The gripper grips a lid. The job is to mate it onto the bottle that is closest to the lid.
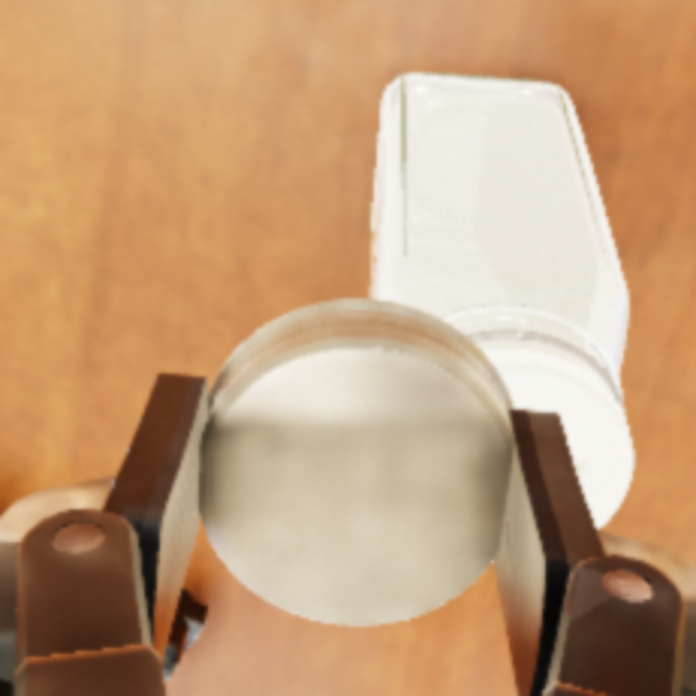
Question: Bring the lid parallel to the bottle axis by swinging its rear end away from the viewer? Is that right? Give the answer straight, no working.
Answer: yes
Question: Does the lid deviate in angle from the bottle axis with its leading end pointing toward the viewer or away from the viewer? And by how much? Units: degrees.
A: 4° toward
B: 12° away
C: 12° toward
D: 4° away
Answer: B
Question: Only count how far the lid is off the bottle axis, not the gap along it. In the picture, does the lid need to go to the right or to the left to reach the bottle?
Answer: It needs to go to the right.
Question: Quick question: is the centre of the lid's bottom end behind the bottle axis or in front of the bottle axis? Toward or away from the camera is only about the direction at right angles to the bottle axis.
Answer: in front
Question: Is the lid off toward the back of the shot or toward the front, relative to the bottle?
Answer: Toward the front
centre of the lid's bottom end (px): [359, 444]
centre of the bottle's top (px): [505, 471]
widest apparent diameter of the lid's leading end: 319 px
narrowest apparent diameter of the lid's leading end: 284 px
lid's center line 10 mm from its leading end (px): [357, 482]
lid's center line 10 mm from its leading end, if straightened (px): [357, 495]
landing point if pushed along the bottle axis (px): [361, 396]
